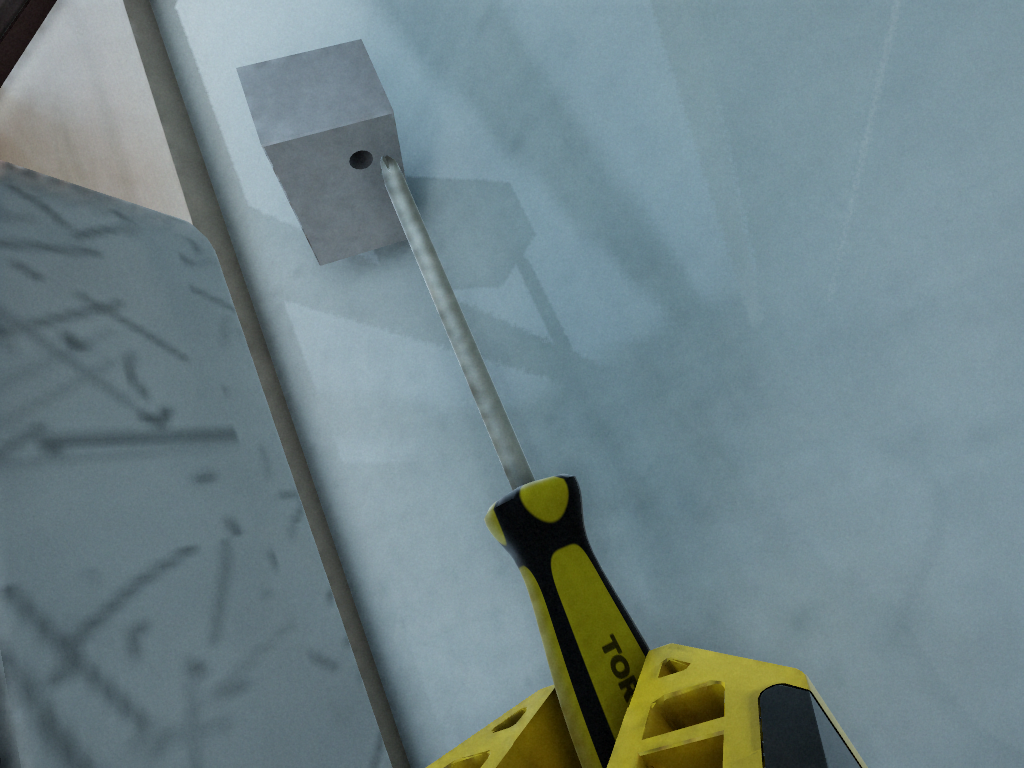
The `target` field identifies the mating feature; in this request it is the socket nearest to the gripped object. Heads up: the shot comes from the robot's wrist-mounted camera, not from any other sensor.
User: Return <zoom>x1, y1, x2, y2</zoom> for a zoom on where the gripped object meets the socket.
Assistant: <zoom>300, 100, 460, 260</zoom>
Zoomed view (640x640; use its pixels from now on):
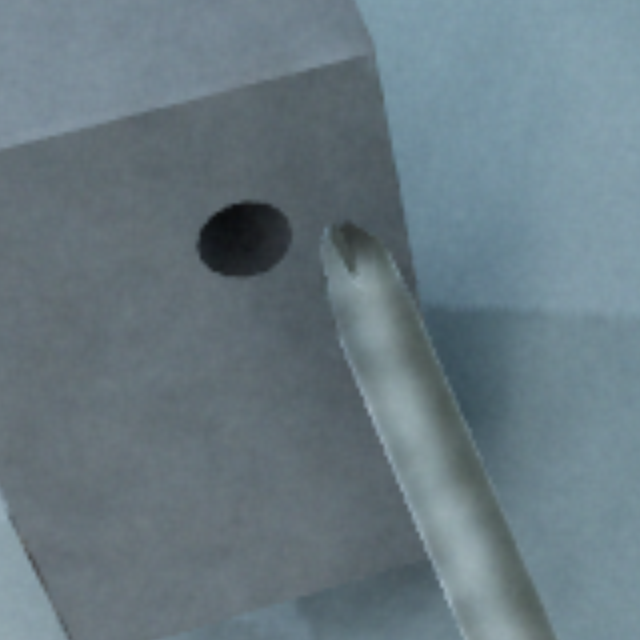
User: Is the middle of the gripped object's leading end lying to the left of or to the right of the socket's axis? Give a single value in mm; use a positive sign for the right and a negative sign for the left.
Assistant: 6
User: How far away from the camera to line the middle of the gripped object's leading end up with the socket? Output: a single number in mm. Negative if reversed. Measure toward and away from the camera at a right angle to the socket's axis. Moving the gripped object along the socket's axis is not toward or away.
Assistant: 4
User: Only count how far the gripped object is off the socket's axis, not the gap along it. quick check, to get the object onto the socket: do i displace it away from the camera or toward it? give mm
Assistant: away from the camera, 4 mm
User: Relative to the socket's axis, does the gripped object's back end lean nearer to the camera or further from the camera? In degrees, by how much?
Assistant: 1 degree further
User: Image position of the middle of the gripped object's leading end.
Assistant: (337, 229)
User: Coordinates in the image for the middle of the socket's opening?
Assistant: (245, 240)
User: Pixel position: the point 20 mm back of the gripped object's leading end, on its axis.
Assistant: (440, 472)
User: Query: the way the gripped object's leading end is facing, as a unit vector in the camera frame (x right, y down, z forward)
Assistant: [-0.39, -0.87, 0.31]
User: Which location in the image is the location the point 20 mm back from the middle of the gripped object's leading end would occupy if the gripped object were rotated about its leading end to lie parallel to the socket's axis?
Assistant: (439, 470)
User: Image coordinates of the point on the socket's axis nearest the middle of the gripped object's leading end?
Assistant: (269, 301)
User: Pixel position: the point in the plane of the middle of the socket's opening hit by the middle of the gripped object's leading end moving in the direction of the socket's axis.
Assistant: (311, 168)
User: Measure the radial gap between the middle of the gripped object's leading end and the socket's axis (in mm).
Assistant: 7
